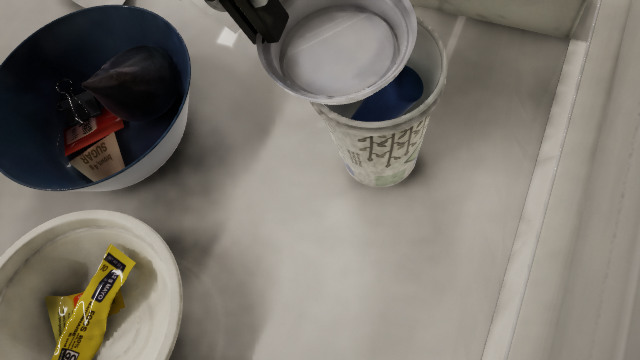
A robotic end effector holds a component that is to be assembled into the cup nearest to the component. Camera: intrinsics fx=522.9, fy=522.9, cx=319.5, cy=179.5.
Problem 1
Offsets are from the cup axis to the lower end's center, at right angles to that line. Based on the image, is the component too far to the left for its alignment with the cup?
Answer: Yes
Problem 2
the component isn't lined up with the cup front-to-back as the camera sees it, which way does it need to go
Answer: forward, toward the camera
